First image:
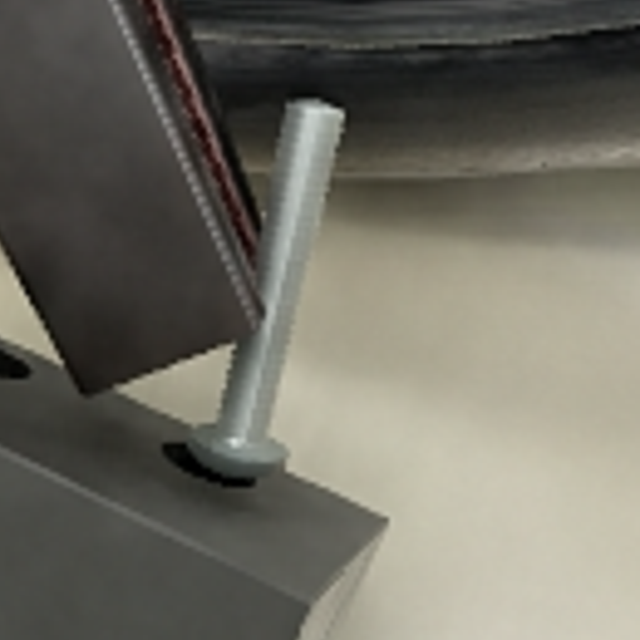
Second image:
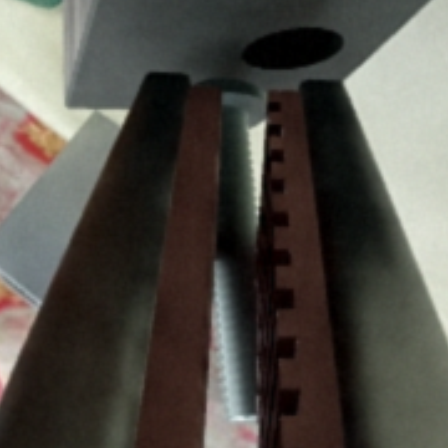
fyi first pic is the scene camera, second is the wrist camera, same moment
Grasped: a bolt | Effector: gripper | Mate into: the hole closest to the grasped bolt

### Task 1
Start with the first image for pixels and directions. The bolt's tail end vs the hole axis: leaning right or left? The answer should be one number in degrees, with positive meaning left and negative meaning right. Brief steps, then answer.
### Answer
Leading end at (232, 471)
30 mm back along its center line: (297, 186)
If it were straight, that would be at (335, 198)
The difference has a component of 38.7 px left
At about 10.1 px/mm, that's 38.7 / 10.1 = 3.8 mm
Its tail end leans asin(3.8 / 30) = 7° that way, so its leading end points right
Answer: 7
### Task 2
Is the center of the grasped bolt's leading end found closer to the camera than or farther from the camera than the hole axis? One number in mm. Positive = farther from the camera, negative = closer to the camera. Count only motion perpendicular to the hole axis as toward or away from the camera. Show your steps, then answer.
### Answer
The first image: leading end at (232, 471), hole at (208, 464)
The second image: leading end at (218, 89), hole at (293, 50)
Let g be the gap along the axis, d the offset away from the first image's camera, and s the offset to the right in the first image
s ≈ 2.8 mm
In the first image it looks 0.2 mm out along the axis: 0.95 g + 0.3 d = 0.2
In the second image it looks -9.2 mm across the axis (right is positive): 0.99 d - 0.17 s = -9.2
Solving: g = 3.0 mm, d = -8.8 mm
Answer: -8.8
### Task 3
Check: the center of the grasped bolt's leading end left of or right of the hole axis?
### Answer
right
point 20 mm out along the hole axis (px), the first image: (268, 300)
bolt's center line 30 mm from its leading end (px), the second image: (245, 347)
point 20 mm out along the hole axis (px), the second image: (318, 219)
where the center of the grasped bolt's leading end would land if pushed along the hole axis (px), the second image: (216, 65)
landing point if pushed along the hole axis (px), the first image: (223, 495)
